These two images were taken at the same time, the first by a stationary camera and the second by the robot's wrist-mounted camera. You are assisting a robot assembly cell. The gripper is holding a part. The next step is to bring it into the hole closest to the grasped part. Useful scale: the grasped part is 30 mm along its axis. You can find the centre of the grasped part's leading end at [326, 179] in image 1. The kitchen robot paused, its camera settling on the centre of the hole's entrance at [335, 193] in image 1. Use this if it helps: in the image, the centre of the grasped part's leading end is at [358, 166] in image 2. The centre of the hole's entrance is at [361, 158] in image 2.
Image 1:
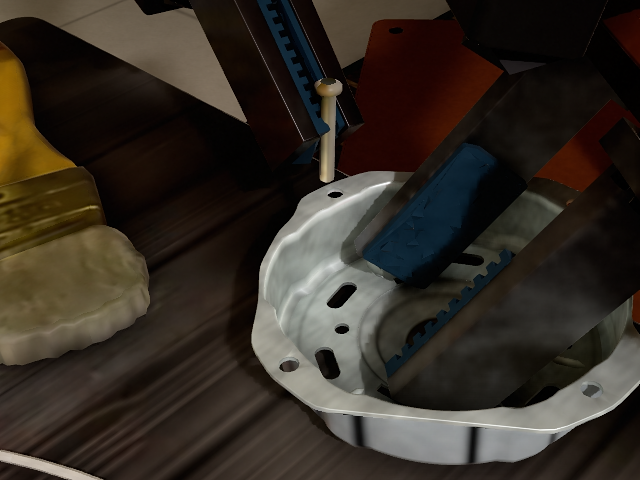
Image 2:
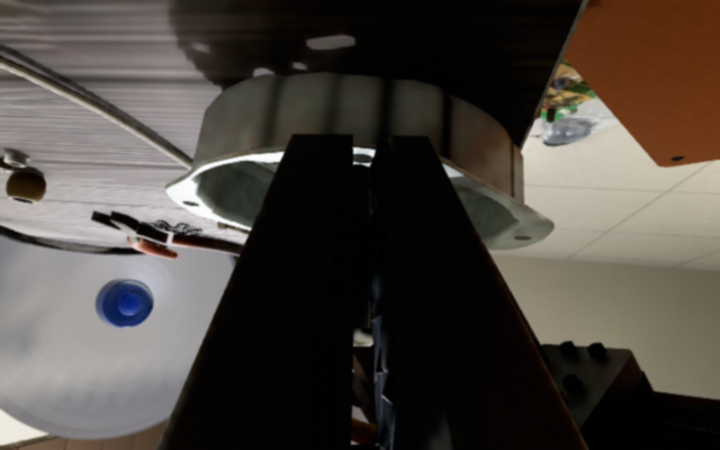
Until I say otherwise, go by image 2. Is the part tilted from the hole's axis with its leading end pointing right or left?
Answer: Left
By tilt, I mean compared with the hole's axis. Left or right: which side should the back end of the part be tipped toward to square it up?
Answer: Left
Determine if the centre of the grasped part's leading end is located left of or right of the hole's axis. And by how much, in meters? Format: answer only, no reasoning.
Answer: 0.000 m
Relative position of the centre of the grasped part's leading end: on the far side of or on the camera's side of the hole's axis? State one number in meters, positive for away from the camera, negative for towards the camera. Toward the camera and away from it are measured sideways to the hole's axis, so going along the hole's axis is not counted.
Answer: -0.003
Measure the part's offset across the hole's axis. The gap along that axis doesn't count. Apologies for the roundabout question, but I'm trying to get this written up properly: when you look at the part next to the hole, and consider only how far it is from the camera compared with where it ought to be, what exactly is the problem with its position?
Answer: It's too close to the camera
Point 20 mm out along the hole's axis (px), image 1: [330, 132]
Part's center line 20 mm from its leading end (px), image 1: [327, 116]
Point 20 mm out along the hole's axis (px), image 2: [349, 266]
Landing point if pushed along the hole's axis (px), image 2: [360, 151]
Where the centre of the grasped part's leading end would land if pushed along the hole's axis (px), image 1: [327, 188]
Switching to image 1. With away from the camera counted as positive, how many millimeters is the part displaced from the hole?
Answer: 3 mm
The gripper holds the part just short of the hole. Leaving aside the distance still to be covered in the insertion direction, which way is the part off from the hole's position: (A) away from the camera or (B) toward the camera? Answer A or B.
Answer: A
